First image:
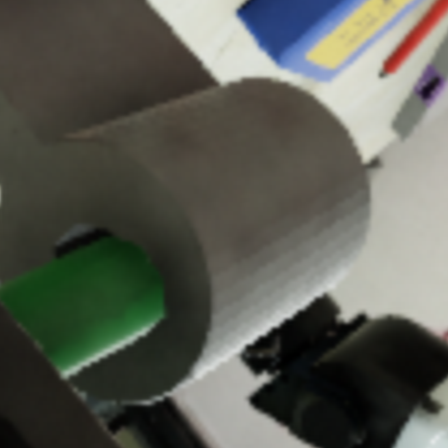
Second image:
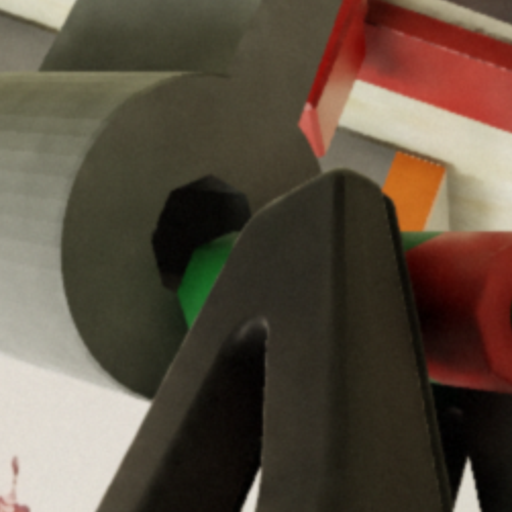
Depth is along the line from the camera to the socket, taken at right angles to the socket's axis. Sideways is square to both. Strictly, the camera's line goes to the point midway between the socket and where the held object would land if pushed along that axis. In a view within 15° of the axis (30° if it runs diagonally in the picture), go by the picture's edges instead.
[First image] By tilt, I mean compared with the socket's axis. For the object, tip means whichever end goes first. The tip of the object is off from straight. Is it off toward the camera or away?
toward
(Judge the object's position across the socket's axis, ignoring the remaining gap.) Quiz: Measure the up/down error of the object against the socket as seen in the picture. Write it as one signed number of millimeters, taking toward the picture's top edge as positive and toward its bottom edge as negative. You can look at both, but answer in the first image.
-2.8 mm
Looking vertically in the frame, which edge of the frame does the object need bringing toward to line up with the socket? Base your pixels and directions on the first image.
The top edge
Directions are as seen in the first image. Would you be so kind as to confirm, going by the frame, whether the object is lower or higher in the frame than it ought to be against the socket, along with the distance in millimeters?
Lower, 2.8 mm
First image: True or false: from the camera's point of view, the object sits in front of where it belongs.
True
